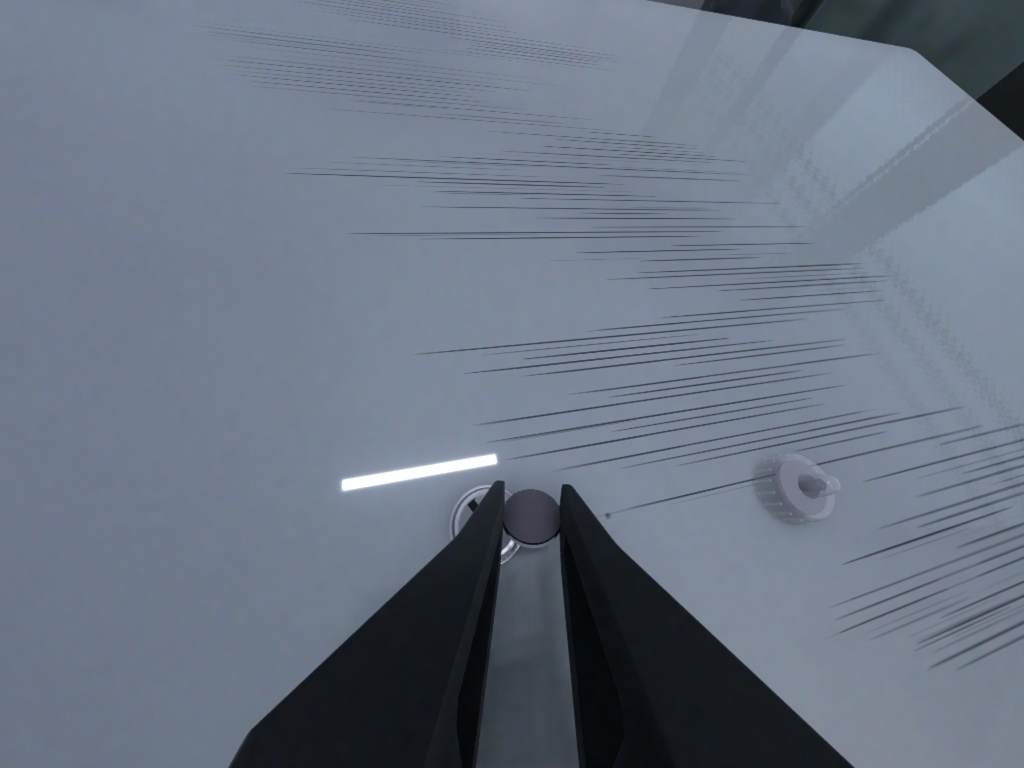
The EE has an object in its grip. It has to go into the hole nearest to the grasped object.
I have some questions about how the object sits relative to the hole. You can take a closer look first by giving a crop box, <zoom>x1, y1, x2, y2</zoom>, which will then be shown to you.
<zoom>400, 410, 620, 630</zoom>
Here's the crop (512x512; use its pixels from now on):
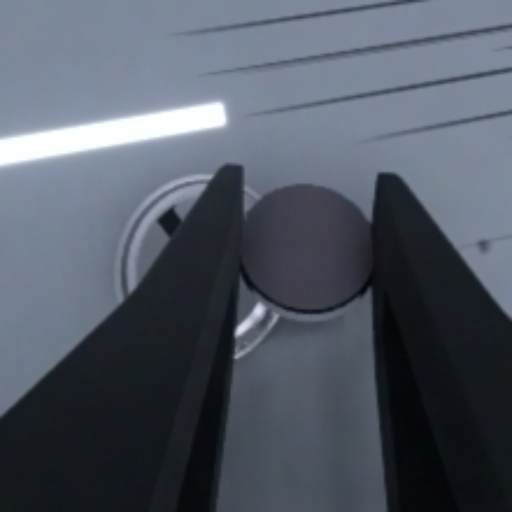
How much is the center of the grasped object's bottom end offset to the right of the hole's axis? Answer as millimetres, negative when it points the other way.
12.5
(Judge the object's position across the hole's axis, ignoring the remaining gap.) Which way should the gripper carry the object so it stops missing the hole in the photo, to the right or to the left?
It should carry it to the left.
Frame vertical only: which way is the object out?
Toward the top
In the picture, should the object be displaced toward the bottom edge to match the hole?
Yes
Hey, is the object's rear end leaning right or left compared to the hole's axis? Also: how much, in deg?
Hard to tell from this view: probably between 26° left and 1° right. A closer look or another angle would help.
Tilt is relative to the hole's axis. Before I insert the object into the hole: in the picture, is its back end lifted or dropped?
Lifted
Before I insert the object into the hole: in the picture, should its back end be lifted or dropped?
Dropped
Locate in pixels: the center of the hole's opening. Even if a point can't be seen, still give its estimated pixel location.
[207, 266]
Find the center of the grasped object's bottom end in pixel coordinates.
[306, 254]
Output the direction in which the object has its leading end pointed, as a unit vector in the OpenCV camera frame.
[-0.01, 0.81, 0.59]
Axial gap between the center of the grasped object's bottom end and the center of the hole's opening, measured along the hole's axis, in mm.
Can't tell exactly from nearly end-on: probably 8 to 22 mm. A look from the side would help.
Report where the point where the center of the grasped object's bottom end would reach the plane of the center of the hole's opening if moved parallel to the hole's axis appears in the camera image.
[283, 254]
